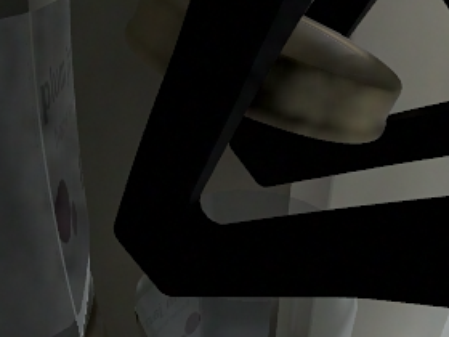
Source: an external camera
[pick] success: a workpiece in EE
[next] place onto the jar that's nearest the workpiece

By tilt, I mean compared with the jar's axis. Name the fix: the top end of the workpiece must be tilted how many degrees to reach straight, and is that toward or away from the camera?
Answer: 2 degrees away from the camera
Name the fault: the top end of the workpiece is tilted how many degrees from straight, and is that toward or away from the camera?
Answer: 2 degrees toward the camera
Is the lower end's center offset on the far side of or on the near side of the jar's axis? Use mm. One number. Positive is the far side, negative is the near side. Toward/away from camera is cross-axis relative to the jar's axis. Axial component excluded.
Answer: 0.3
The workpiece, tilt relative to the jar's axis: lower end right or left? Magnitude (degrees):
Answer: left, 18°
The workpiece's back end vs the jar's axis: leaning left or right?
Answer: right
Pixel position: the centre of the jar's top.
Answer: (249, 235)
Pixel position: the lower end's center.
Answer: (257, 71)
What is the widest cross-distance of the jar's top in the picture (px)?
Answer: 200 px
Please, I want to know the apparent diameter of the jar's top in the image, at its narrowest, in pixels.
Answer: 111 px
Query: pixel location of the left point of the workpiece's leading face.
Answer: (128, 27)
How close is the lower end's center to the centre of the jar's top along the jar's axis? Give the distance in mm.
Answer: 34.0 mm
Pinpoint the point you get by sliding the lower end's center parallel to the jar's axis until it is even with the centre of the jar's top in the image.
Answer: (247, 235)
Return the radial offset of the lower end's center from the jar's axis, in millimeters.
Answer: 0.5 mm
